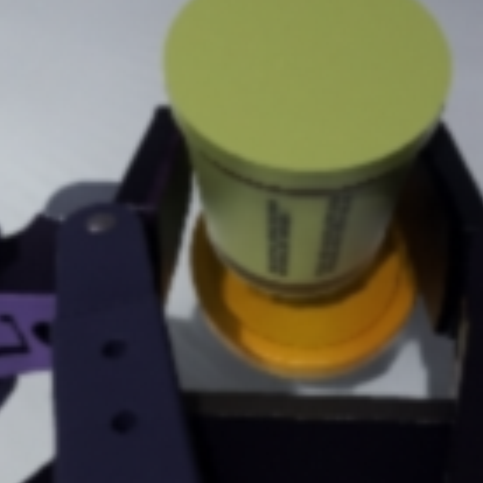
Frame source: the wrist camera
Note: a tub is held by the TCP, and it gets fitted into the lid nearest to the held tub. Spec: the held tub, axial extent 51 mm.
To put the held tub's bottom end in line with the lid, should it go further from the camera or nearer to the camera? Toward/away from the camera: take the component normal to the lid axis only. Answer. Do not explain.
Nearer
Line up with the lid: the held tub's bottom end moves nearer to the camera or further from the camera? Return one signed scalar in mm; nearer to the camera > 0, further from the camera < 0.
3.3
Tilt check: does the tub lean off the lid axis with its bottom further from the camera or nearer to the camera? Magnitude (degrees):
1.9° nearer
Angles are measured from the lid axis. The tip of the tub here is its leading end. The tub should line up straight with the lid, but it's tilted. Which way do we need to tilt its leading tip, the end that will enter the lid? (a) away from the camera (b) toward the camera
a
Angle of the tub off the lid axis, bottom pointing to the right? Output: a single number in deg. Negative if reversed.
-0.9
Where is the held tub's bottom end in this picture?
[294, 215]
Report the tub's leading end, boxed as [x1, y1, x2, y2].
[207, 143, 383, 299]
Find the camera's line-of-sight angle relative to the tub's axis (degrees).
30.2
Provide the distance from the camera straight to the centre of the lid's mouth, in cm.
16.4 cm
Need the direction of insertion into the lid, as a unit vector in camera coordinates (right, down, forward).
[0.05, 0.66, 0.75]
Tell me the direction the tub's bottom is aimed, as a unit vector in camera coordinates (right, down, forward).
[0.03, 0.68, 0.73]
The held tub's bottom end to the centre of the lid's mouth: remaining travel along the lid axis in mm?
8.2 mm
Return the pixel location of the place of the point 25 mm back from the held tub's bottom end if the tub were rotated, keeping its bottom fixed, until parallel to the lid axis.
[295, 150]
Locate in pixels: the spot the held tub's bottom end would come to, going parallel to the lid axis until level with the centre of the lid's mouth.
[293, 233]
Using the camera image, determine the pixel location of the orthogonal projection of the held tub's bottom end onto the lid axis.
[305, 230]
